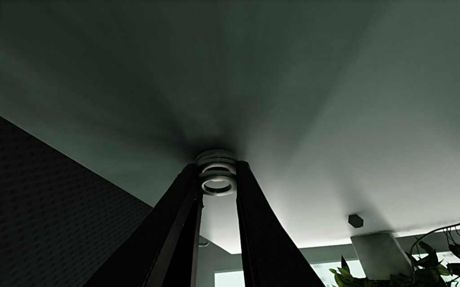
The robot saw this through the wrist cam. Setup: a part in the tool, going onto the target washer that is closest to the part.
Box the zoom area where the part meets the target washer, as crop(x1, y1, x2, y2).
crop(150, 130, 250, 230)
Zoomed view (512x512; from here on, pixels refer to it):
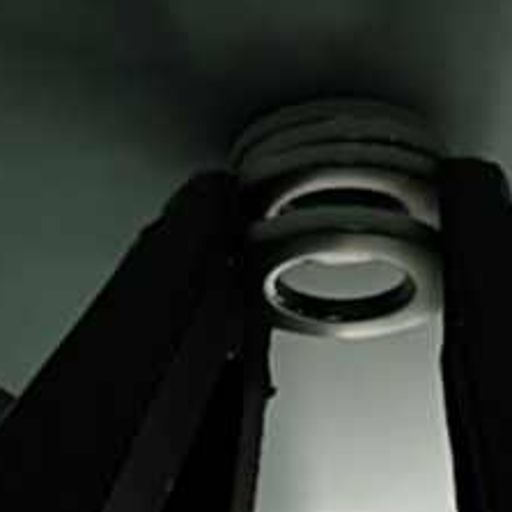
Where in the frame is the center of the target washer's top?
(341, 220)
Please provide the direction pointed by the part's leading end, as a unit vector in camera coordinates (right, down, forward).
[-0.03, -0.74, 0.67]
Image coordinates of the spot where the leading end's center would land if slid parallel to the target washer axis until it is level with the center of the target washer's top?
(341, 217)
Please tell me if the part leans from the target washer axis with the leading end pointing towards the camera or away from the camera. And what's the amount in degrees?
5 degrees away
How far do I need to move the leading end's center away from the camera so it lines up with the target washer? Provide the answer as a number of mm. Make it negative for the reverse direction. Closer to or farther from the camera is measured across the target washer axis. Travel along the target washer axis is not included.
0.6
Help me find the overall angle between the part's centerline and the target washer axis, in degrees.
5
